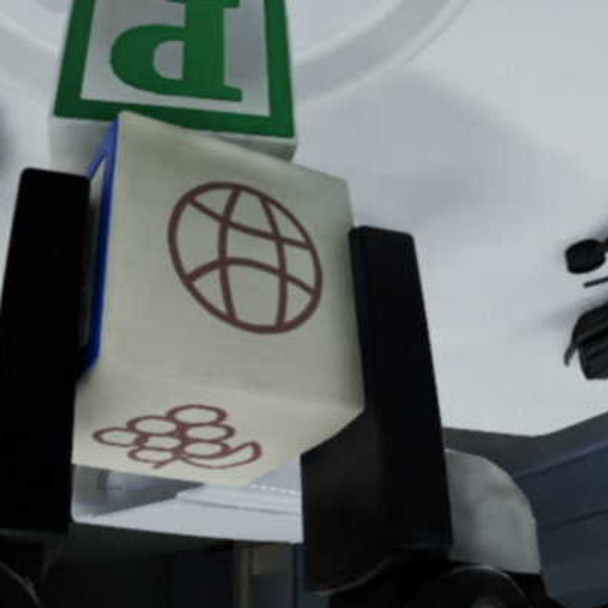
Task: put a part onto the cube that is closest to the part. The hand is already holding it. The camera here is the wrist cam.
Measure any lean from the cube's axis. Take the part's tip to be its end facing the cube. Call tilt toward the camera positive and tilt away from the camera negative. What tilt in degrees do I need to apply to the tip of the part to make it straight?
+5°

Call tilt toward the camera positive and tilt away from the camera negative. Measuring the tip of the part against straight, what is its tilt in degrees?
-5°

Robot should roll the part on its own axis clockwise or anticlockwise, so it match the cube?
anticlockwise

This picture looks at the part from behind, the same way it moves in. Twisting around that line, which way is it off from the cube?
Clockwise.

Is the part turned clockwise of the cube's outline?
Yes.

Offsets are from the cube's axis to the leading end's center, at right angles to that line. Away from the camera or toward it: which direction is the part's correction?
Away from the camera.

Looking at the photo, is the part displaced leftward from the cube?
No

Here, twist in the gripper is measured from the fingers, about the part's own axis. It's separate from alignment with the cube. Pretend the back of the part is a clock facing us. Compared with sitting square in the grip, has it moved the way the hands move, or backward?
It has moved the way the hands move, 11°.

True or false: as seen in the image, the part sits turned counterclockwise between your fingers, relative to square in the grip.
False
